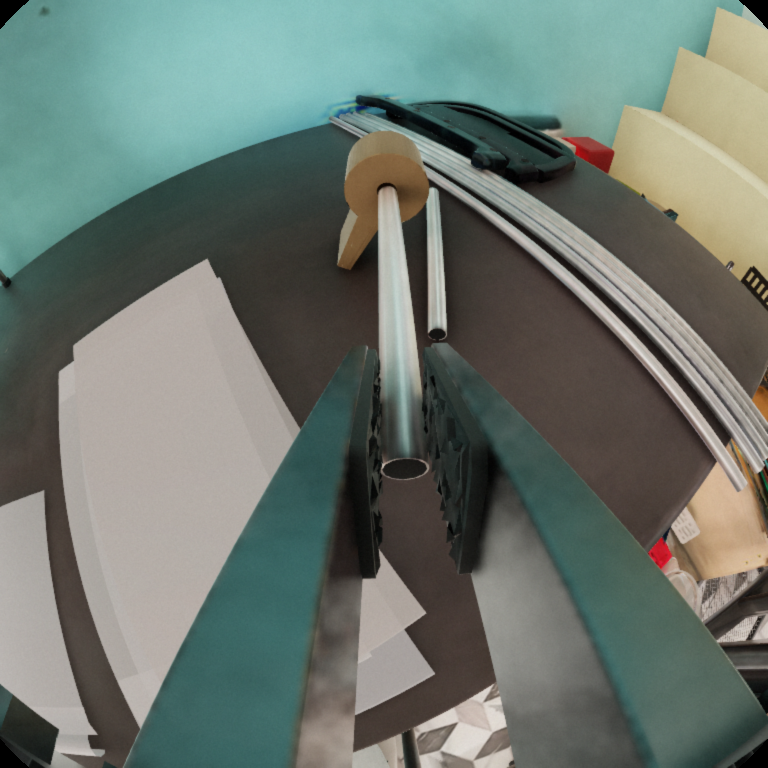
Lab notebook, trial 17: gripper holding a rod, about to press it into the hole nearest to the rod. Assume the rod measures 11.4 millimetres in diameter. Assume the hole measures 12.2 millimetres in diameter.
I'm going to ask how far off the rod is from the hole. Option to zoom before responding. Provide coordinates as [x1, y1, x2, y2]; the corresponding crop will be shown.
[350, 160, 450, 260]
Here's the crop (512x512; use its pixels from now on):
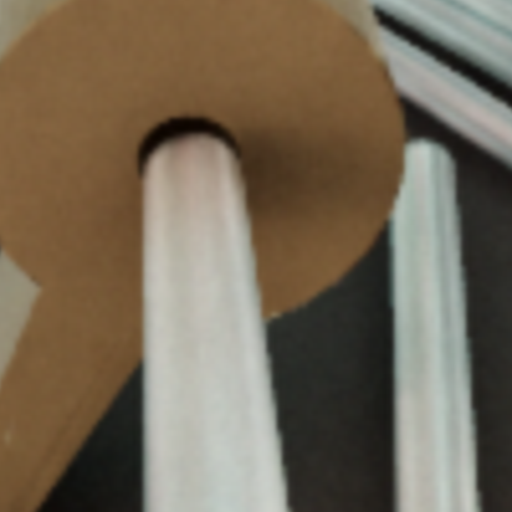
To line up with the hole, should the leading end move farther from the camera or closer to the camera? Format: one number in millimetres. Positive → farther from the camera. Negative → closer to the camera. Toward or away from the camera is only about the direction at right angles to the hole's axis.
-0.2
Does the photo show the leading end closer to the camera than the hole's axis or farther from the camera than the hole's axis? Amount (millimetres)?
farther, 0.2 mm
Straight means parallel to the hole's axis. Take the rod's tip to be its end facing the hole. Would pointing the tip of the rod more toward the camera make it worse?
No
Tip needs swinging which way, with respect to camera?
Toward the camera.
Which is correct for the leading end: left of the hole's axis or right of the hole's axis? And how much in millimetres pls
right, 0.3 mm
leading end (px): (192,177)
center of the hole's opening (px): (188,159)
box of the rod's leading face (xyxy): [143, 133, 242, 221]
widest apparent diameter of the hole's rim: 104 px
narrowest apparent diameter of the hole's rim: 87 px
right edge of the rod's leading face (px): (242,174)
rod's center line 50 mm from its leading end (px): (205,349)
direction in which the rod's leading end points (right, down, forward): [-0.02, -0.76, 0.65]
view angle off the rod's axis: 20°
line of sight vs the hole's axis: 28°
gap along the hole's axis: 4.5 mm
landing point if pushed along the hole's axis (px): (191,161)
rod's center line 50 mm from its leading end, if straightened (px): (211,416)
